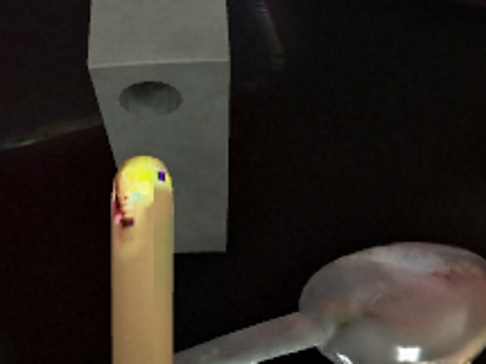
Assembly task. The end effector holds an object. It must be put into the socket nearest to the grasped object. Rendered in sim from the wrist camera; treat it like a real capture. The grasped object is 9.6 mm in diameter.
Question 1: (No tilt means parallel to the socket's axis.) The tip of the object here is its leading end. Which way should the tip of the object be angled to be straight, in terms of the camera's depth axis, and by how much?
Away from the camera, 3°
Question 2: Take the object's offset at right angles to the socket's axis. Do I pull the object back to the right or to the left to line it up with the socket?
right
